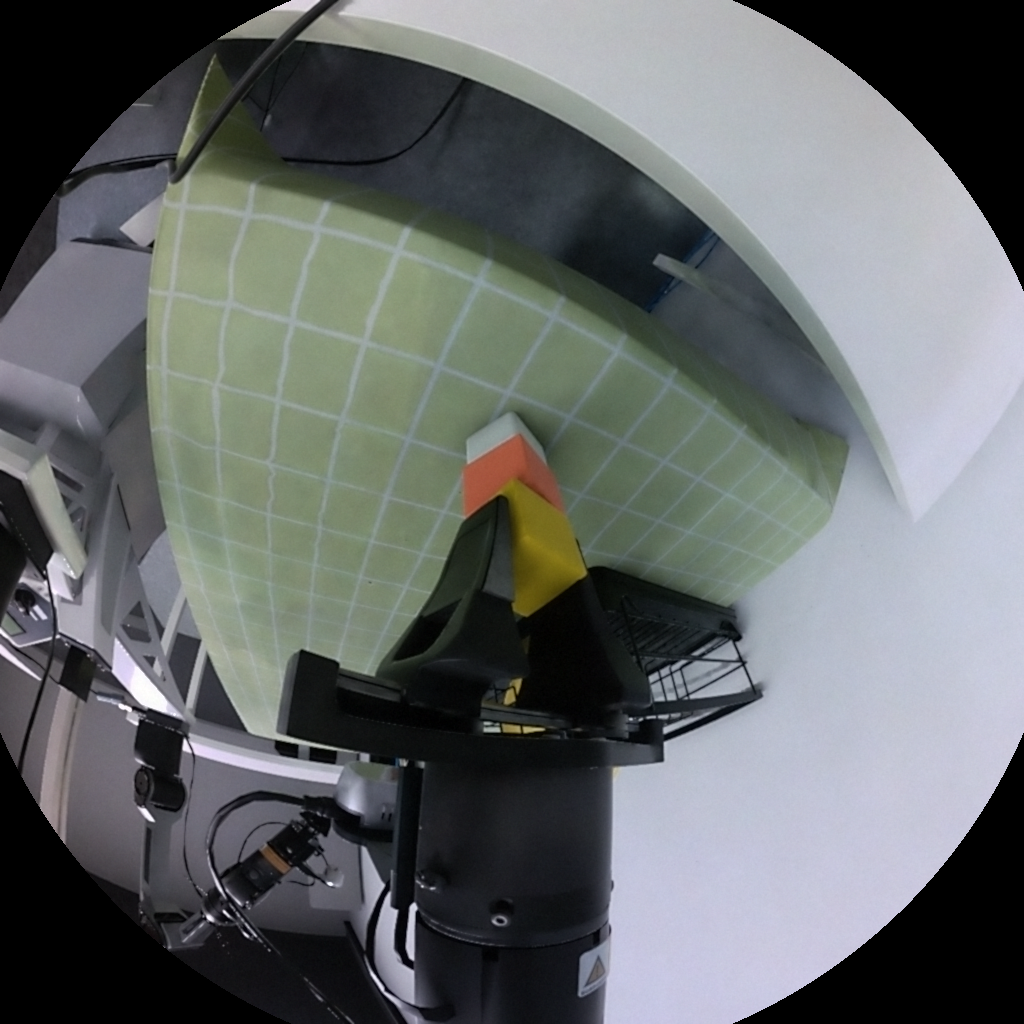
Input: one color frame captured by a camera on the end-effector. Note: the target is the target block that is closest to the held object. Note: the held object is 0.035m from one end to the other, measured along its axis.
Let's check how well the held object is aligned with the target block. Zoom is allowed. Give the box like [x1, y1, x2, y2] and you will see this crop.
[390, 410, 600, 620]
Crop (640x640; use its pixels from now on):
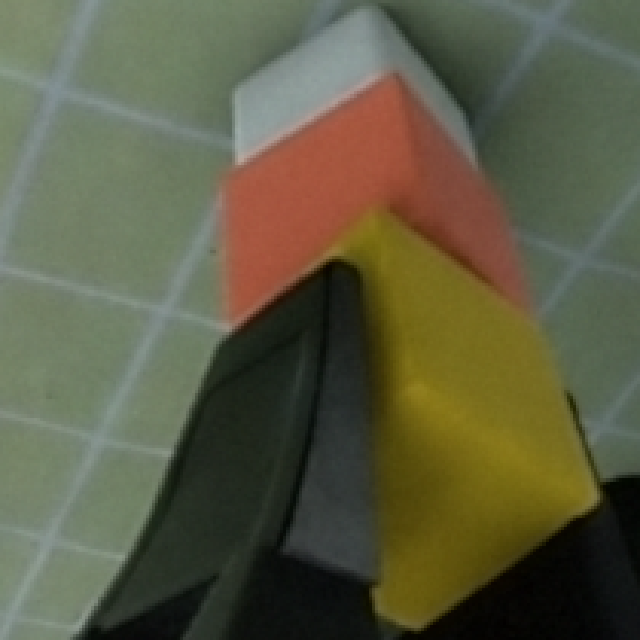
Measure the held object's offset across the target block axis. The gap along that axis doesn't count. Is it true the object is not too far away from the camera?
Yes
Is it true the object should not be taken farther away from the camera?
No
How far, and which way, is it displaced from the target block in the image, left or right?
1.6 mm left
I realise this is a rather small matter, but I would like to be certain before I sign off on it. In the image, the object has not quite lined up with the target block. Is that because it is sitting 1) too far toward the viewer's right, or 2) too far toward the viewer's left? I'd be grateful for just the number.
2
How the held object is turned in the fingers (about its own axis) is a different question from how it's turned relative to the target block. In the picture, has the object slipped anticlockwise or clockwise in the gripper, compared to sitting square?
clockwise
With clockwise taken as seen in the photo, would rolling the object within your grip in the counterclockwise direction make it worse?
No
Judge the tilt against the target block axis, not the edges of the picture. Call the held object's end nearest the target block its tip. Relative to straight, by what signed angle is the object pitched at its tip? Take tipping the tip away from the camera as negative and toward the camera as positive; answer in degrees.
-5.9°
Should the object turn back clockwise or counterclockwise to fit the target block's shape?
clockwise
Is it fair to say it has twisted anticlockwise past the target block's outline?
Yes
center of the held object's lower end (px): [379, 339]
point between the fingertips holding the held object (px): [408, 372]
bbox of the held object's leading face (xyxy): [212, 201, 542, 453]
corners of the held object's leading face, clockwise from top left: [212, 353], [375, 201], [542, 324], [383, 453]
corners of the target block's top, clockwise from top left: [222, 329], [431, 211], [547, 346], [357, 442]
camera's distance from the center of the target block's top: 17.4 cm
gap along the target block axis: 3.3 mm
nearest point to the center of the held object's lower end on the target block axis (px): [393, 354]
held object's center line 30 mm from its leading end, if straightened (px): [408, 510]
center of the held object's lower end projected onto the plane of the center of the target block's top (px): [377, 322]
